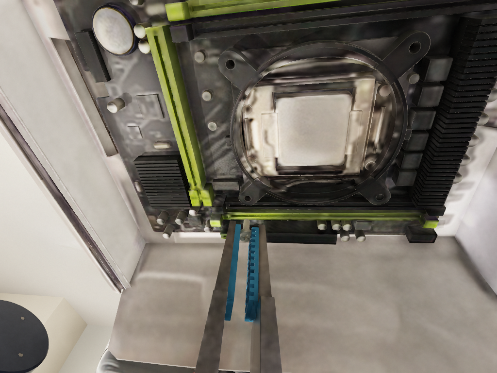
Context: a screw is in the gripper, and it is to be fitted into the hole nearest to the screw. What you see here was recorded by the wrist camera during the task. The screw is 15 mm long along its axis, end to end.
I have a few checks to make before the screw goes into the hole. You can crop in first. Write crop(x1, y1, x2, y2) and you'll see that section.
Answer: crop(200, 170, 300, 270)
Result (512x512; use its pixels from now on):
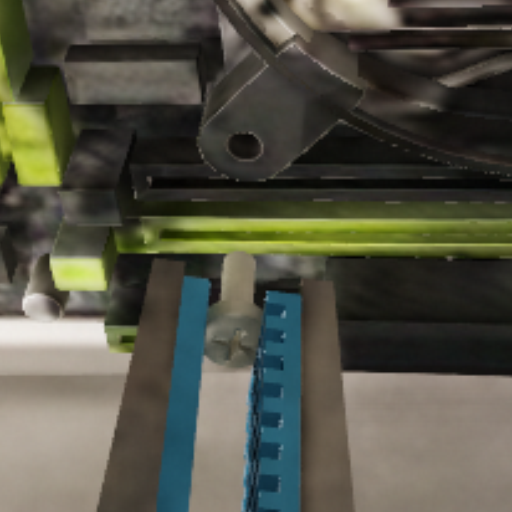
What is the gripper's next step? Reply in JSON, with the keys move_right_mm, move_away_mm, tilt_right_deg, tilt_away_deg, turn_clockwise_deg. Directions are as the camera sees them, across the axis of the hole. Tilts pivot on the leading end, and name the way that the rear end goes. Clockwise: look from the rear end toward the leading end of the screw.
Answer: {"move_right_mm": -2.0, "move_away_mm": -9.5, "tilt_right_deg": -4, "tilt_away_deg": 6, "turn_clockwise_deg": 0}
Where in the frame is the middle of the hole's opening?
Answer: (244, 146)
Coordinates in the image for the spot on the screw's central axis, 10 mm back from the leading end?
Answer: (235, 314)
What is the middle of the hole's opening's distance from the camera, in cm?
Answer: 16.7 cm
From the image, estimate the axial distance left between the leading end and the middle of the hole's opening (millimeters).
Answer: 10.3 mm
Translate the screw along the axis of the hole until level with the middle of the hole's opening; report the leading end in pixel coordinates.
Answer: (249, 206)
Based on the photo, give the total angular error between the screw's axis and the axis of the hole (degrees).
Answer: 7 degrees
